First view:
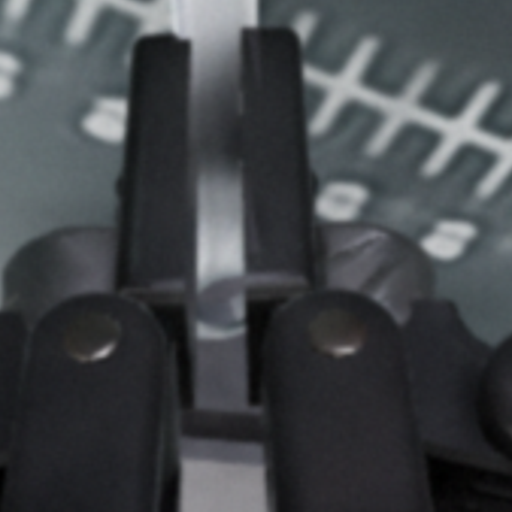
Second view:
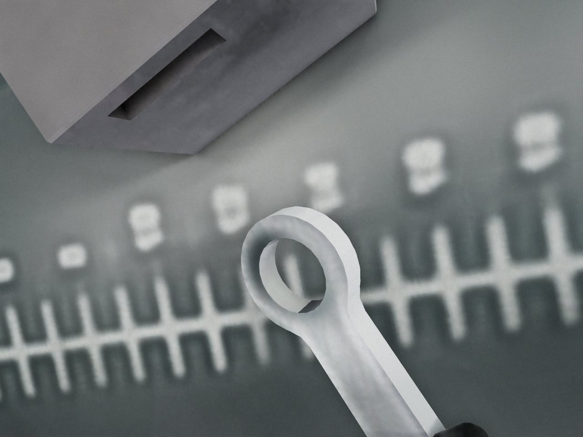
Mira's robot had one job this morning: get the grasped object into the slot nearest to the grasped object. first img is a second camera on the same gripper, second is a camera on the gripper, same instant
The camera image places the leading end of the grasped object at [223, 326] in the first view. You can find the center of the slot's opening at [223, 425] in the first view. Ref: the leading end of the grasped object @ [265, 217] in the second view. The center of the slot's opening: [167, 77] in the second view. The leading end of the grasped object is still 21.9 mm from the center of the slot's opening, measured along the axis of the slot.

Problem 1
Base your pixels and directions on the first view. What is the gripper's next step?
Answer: Twist the grasped object 21 deg clockwise, as seen from its rear end. Move the grasped object 1.0 mm left and 2.6 mm to the near side. Then push it straight in.
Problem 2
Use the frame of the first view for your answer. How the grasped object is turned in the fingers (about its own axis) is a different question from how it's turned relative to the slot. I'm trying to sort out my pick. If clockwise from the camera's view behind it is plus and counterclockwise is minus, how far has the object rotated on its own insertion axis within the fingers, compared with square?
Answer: -14°
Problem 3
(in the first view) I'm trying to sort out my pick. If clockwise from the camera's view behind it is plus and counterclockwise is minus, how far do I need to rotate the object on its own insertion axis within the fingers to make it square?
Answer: 14°
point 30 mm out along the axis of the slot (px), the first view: [215, 304]
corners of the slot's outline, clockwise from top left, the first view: [170, 406], [281, 415], [277, 445], [165, 435]
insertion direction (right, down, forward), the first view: [0.00, 0.83, 0.56]
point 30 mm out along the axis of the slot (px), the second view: [299, 270]
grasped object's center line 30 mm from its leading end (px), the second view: [392, 411]
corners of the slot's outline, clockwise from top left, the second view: [107, 116], [210, 28], [226, 40], [130, 120]
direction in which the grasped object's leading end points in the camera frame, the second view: [-0.55, -0.83, 0.05]
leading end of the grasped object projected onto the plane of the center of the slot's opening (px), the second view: [173, 83]
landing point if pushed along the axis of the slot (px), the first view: [228, 412]
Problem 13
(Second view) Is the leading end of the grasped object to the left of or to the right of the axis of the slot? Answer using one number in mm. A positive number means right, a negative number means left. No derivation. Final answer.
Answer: 0.2
